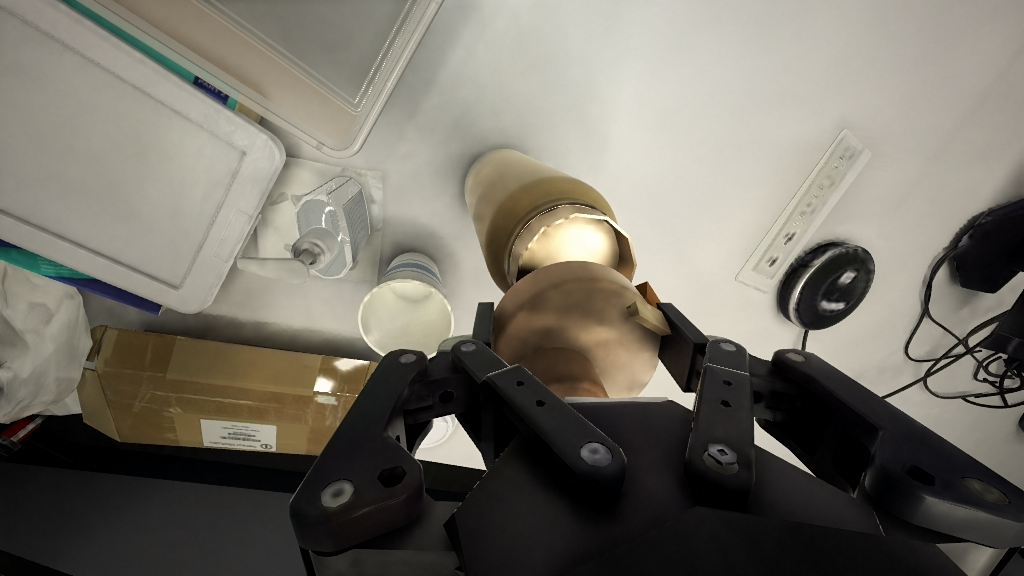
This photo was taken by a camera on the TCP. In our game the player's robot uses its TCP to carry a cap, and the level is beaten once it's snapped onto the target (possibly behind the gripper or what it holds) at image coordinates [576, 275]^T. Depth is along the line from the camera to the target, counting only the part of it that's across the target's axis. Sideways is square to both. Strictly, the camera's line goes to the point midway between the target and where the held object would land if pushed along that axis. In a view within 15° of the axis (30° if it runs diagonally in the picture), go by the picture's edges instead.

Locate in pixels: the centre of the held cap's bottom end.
[567, 334]

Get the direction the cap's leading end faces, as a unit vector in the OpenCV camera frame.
[-0.09, -0.39, 0.92]

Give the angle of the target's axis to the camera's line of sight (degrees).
31°

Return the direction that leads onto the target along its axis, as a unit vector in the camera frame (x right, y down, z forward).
[-0.18, -0.42, 0.89]

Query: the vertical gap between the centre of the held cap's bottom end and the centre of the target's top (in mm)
27 mm

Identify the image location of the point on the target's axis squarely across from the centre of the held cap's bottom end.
[596, 298]

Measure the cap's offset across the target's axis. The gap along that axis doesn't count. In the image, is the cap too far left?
Yes

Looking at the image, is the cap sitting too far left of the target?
Yes

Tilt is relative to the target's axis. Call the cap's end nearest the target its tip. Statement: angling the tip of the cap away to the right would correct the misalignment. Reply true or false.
false

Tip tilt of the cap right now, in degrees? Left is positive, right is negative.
-3°

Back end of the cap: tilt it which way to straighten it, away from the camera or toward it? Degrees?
Away from the camera, 5°

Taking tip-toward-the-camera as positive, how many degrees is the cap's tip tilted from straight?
-5 degrees

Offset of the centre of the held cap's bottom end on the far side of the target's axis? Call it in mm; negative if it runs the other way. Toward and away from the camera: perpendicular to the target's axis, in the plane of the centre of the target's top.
8

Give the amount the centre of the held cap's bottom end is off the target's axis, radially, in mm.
22 mm
